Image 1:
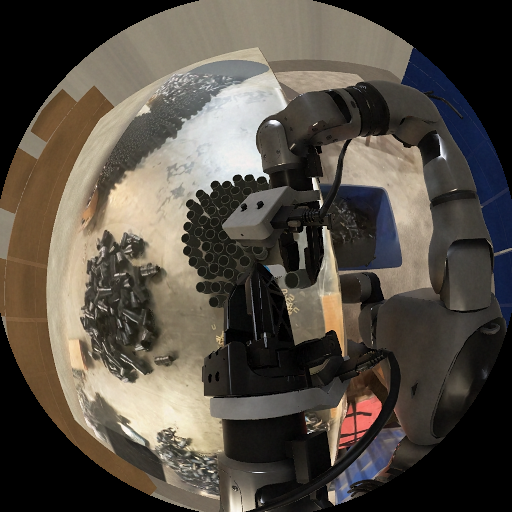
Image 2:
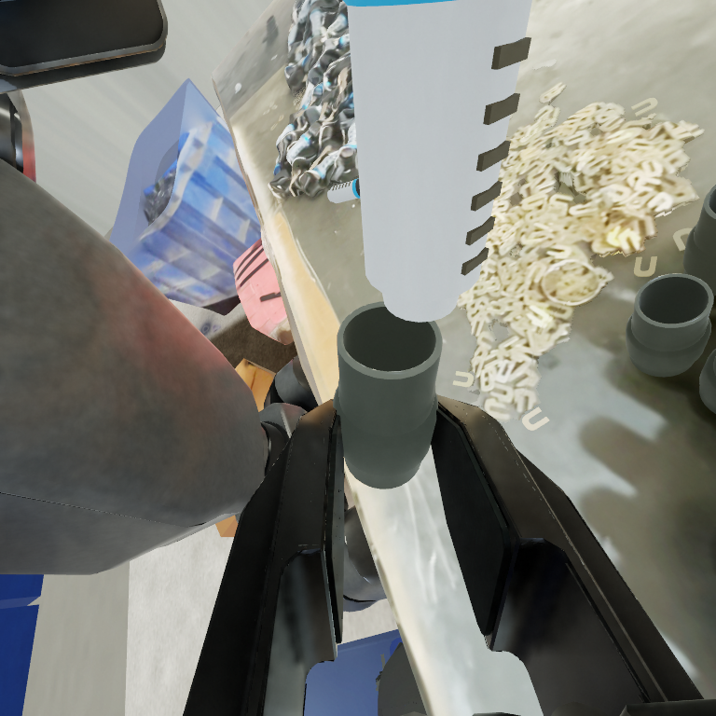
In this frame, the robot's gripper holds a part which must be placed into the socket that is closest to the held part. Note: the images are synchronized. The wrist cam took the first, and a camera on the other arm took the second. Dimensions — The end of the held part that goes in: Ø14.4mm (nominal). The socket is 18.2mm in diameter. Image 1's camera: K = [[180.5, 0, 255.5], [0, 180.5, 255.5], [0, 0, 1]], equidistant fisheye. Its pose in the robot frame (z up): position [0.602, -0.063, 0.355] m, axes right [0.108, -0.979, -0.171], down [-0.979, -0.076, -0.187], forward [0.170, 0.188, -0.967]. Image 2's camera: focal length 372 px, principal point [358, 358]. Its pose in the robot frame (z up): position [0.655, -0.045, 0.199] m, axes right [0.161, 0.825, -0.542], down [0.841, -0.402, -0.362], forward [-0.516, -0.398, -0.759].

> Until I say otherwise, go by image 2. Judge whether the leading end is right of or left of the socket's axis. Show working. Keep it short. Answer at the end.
Leading end at [419, 298], socket at [389, 334]
Gap along the axis ≈ 18.7 mm
Pushed straight in, it lands at [410, 382]
Its miss has a component of 24.1 px right
Scale that way ≈ 5.41 px/mm
Offset = 24.1 / 5.41 = 4.5 mm
=> Right
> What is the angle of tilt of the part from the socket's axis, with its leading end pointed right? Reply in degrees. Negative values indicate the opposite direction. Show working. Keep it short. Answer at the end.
Leading end at [419, 298]
20 mm back along its center line: [429, 135]
If it were straight, that would be at [438, 137]
The difference has a component of 9.0 px left
At about 10.3 px/mm, that's 9.0 / 10.3 = 0.9 mm
Its rear end leans asin(0.9 / 20) = 3° that way, so its leading end points right
=> +3
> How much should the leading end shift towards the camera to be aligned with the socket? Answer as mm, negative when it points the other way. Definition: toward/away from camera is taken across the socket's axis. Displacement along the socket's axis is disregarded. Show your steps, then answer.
Image 2: leading end at [419, 298], socket at [389, 334]
Image 1: leading end at [281, 270], socket at [291, 280]
Let g be the gap along the axis, d the offset away from image 2's camera, and s the offset to the right in image 2
s ≈ 4.5 mm
In image 2 it looks 5.1 mm out along the axis: 0.71 g + 0.7 d - 0.03 s = 5.1
In image 1 it looks -12.3 mm across the axis (down is positive): 0.89 d - 0.46 s = -12.3
Solving: g = 18.7 mm, d = -11.5 mm
=> -11.5
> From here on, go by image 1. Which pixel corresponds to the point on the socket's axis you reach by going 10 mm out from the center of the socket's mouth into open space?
[286, 281]
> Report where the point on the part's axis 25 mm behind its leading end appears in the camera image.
[267, 272]
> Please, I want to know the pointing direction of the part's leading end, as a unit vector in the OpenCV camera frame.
[0.66, -0.02, 0.75]
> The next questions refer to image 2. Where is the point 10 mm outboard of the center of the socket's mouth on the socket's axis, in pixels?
[391, 294]
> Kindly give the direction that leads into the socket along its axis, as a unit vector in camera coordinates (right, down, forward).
[0.03, 0.67, 0.74]
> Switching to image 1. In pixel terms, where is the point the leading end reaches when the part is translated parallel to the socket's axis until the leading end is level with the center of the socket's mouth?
[290, 269]
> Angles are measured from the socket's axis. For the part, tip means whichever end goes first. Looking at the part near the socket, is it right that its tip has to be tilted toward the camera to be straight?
Yes
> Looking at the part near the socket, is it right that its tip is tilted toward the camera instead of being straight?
No
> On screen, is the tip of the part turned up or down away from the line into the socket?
up
